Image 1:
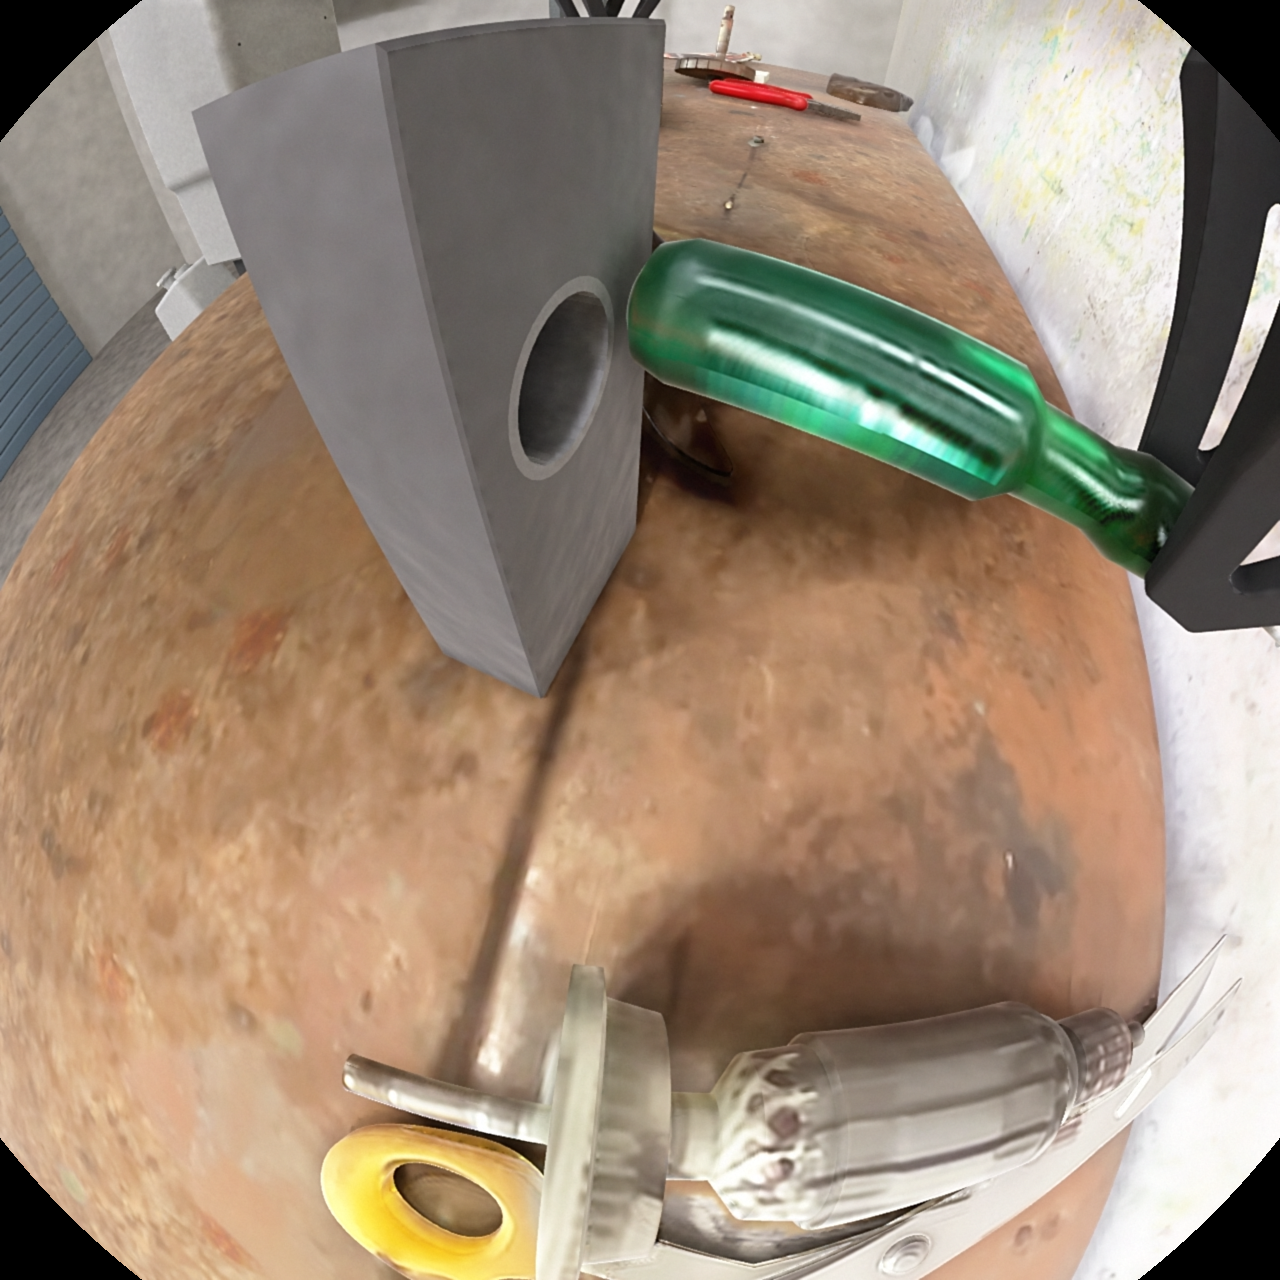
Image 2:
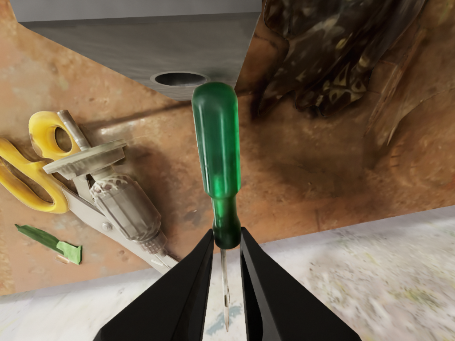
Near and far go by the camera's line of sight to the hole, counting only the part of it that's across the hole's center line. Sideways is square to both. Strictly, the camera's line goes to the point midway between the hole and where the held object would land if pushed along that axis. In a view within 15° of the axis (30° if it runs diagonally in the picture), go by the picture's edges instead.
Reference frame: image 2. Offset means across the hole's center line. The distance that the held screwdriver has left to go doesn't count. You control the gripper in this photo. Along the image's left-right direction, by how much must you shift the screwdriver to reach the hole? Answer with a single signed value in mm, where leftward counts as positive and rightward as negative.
+15.7 mm
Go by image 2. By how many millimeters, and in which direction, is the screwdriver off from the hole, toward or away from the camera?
8.1 mm toward the camera
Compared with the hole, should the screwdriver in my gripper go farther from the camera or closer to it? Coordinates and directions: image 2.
It should go farther from the camera.
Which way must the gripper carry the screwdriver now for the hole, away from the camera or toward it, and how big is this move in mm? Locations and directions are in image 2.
Away from the camera, 8.1 mm.
